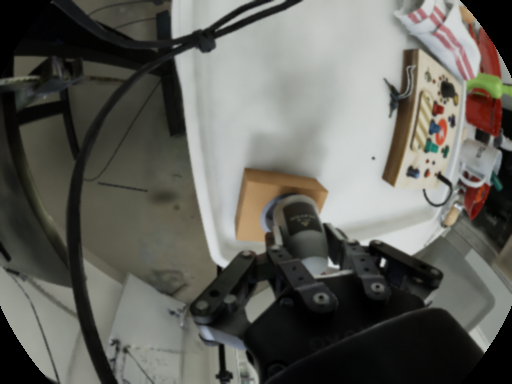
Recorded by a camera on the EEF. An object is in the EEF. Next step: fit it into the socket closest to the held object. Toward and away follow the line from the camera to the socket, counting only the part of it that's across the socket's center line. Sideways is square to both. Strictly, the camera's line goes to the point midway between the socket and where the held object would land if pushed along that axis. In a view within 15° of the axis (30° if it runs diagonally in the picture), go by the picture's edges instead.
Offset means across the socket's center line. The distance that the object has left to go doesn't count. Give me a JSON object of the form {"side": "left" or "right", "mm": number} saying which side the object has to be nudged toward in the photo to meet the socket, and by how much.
{"side": "left", "mm": 9}
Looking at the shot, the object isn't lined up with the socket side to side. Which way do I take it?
Left
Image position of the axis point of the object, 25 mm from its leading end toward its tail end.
[300, 230]
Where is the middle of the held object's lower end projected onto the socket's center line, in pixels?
[288, 221]
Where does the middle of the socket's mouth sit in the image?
[286, 217]
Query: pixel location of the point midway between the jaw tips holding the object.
[301, 233]
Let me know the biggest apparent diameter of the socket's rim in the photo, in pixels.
44
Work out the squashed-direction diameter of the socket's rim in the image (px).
34
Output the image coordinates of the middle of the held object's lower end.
[295, 214]
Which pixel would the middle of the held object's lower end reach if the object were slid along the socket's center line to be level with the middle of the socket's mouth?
[293, 210]
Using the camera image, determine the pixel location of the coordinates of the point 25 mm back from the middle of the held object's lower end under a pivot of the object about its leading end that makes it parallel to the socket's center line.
[303, 229]
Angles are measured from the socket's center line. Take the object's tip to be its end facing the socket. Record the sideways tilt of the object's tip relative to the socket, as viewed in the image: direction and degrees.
Right, 7°
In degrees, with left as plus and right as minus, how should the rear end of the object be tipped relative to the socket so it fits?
-7°
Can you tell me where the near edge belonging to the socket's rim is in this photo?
[278, 200]
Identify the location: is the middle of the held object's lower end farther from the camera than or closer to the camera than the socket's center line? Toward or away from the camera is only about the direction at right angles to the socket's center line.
Closer
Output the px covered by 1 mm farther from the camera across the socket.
0.7
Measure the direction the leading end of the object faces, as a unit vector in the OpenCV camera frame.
[0.00, -0.48, 0.88]
